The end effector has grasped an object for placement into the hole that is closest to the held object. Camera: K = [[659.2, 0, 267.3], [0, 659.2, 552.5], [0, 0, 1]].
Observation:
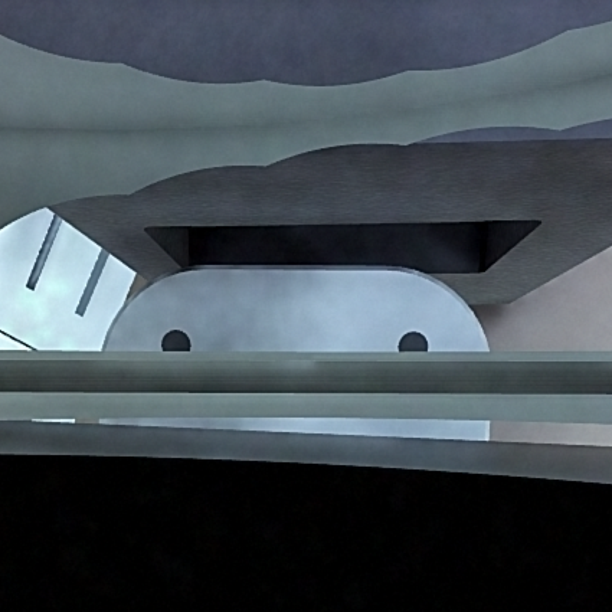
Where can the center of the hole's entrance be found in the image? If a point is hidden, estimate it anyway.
(335, 253)

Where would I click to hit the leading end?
(294, 293)

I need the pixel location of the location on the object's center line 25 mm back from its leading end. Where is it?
(292, 410)

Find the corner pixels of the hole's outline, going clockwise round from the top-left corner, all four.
(140, 226), (546, 219), (483, 273), (190, 276)

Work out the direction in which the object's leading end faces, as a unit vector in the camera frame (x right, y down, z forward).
[0.01, -0.99, -0.13]

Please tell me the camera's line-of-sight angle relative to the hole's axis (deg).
78°

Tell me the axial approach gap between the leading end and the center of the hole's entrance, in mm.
8 mm

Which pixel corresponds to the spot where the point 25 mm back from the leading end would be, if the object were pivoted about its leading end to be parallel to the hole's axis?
(293, 411)

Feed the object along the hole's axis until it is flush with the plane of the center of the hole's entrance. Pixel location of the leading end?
(295, 253)

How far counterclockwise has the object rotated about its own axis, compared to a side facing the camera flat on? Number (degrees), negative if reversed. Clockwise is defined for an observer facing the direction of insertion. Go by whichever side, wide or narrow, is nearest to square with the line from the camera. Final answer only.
0

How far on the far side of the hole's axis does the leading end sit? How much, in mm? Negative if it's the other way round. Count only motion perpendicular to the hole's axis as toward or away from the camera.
0

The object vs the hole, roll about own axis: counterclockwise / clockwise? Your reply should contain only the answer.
Clockwise

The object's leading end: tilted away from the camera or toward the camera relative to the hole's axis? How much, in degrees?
Away, 5°

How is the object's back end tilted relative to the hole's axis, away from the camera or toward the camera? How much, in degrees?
Toward, 5°

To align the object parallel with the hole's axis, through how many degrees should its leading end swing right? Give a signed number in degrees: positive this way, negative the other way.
0
